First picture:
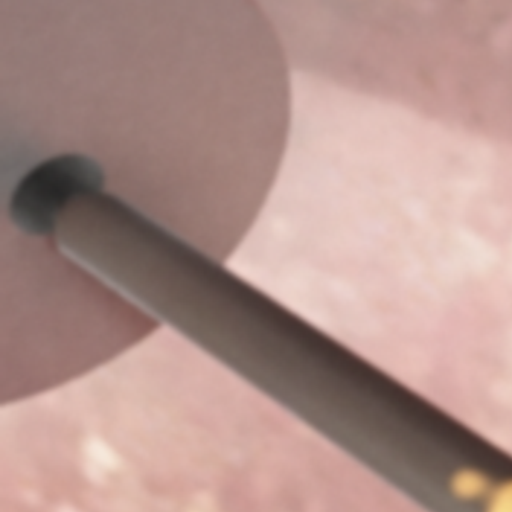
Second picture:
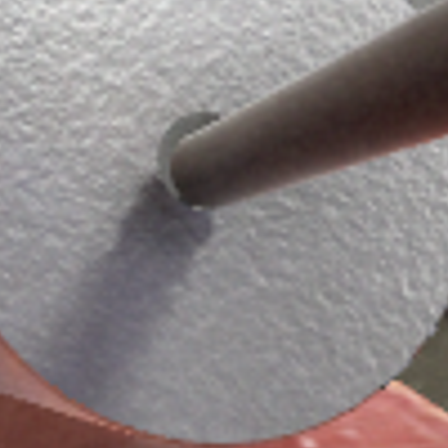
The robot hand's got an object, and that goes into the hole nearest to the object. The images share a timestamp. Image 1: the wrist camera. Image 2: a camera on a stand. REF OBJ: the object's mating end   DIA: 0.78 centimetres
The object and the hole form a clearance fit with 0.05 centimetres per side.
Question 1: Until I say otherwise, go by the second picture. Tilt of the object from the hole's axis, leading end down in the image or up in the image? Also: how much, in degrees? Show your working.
Leading end at (198, 175)
30 mm back along its center line: (368, 102)
If it were straight, that would be at (352, 148)
The difference has a component of 42.3 px up in the image
At about 14.64 px/mm, that's 42.3 / 14.64 = 2.9 mm
Its back end leans asin(2.9 / 30) = 6° that way, so its leading end points down in the image
=> 6° down
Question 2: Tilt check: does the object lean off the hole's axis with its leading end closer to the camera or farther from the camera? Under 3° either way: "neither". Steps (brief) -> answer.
If it were straight, the object would be seen about 20° from end-on
It's seen about 25° from end-on
Its back end leans 25 - 20 = 5° farther from the camera, so its leading end points closer to the camera
=> Closer
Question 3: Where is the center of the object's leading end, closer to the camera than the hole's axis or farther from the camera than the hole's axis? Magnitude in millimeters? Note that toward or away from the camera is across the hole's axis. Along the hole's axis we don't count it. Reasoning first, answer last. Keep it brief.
The second picture: leading end at (198, 175), hole at (206, 160)
The first picture: leading end at (77, 213), hole at (58, 194)
Let g be the gap along the axis, d the offset away from the second picture's camera, and s the offset downward in the second picture
s ≈ 1.1 mm
In the second picture it looks -0.9 mm out along the axis: 0.35 g + 0.94 d - 0.01 s = -0.9
In the first picture it looks 2.0 mm out along the axis: 0.81 g - 0.37 d + 0.46 s = 2.0
Solving: g = 1.2 mm, d = -1.4 mm
=> 1.4 mm closer
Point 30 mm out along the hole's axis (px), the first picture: (335, 383)
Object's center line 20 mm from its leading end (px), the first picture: (244, 329)
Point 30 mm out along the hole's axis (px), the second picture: (359, 130)
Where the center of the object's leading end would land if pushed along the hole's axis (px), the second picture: (194, 175)
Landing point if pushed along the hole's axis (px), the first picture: (65, 206)
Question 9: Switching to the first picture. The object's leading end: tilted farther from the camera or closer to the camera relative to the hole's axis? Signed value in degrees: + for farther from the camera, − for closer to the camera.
7
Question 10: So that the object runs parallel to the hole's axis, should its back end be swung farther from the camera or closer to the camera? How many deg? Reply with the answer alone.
7° farther
